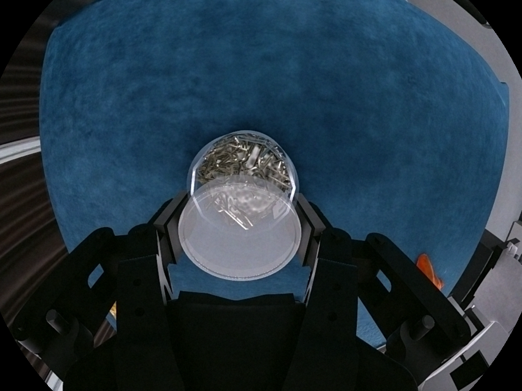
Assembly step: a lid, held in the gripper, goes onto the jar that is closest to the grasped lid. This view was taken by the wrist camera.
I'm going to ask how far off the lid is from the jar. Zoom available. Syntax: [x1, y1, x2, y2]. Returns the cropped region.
[110, 90, 380, 360]
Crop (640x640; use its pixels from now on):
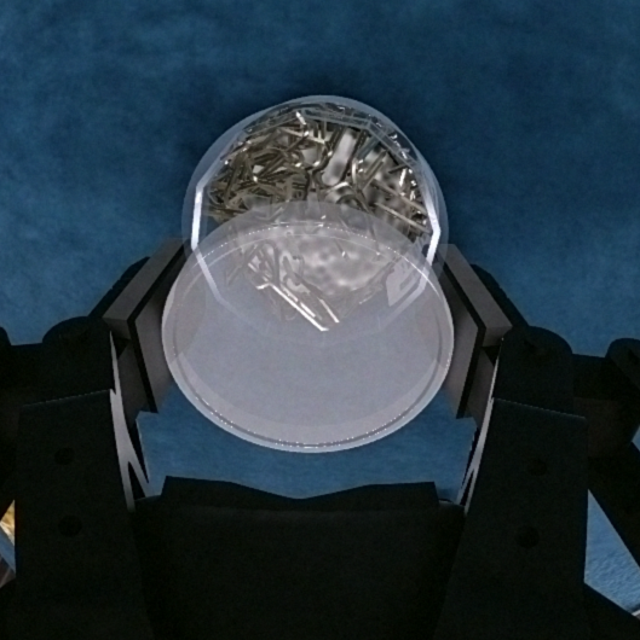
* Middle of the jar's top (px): x=312, y=238
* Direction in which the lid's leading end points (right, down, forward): [-0.06, -0.43, 0.90]
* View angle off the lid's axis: 36°
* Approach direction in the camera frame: [-0.01, -0.36, 0.93]
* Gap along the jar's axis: 4.4 mm
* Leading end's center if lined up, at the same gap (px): x=310, y=246
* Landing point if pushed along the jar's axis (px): x=309, y=321

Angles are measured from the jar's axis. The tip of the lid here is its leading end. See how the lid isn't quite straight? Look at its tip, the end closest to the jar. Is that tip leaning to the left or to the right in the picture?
Left

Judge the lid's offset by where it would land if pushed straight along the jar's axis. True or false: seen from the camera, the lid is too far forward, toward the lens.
False

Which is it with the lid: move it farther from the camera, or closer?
Move it closer to the camera, 18.7 mm.

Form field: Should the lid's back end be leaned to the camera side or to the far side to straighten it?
The back end should be leaned 4° to the camera side.

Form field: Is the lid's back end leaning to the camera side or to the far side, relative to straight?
The back end leans 4° to the far side.
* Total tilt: 6°
